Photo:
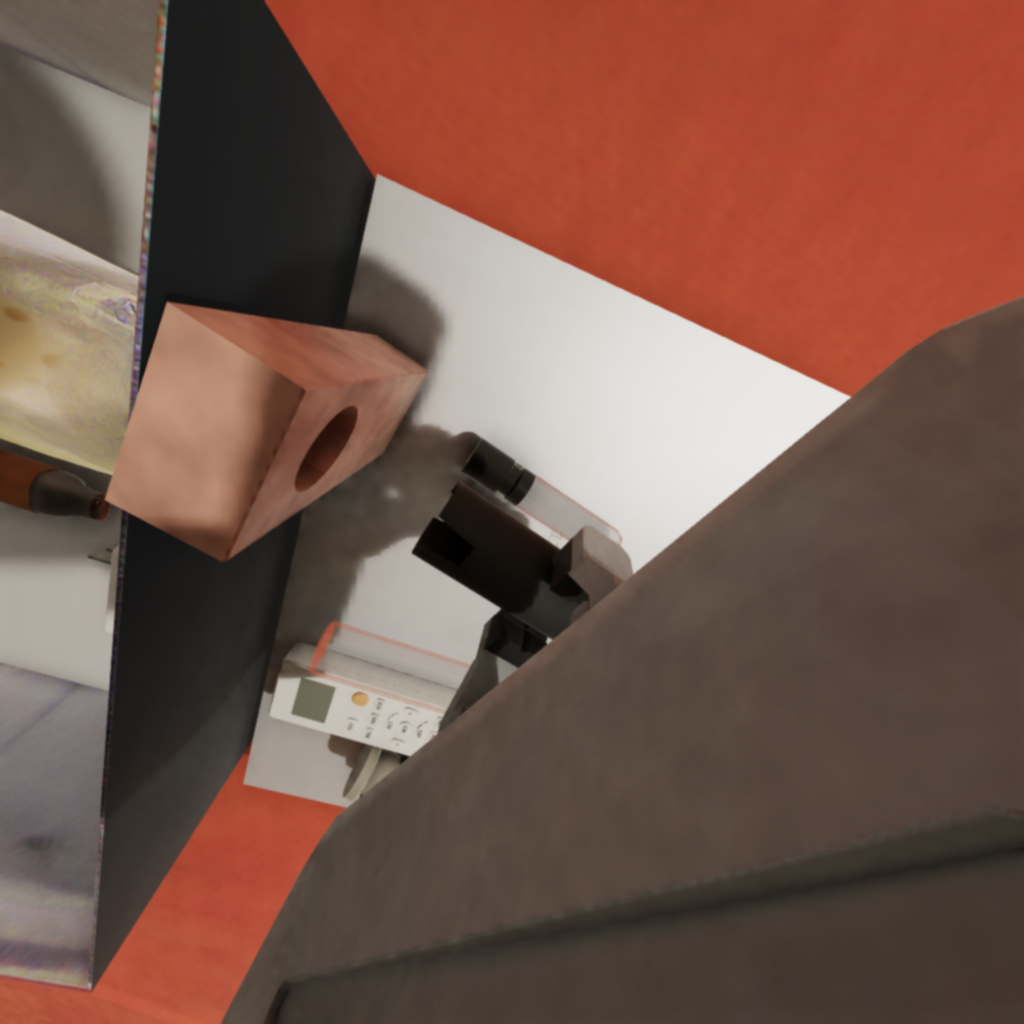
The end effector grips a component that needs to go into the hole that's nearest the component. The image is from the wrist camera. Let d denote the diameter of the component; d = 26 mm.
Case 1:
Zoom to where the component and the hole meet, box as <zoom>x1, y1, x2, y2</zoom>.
<zoom>150, 320, 630, 800</zoom>
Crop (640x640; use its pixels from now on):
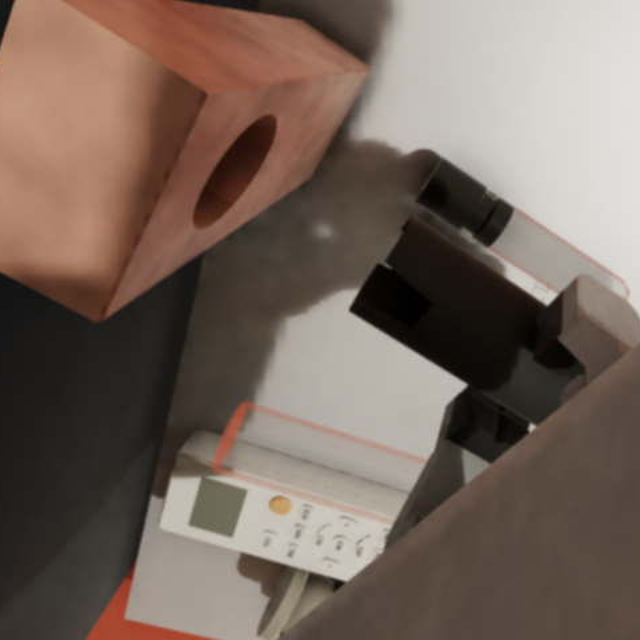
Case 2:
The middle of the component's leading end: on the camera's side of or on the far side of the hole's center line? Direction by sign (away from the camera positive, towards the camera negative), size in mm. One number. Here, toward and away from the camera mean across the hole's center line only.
+4.2
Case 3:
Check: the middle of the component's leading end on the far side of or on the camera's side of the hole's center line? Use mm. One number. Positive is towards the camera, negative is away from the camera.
-4.2
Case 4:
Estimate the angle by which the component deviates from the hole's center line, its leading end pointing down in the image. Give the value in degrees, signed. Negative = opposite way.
-1
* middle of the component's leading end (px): (380, 262)
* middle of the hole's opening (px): (237, 172)
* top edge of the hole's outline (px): (275, 116)
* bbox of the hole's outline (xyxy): [193, 114, 277, 228]
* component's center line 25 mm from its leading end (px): (470, 320)
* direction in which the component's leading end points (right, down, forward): [-0.81, -0.55, -0.19]
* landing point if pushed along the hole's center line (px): (241, 176)
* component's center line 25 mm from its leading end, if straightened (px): (472, 318)
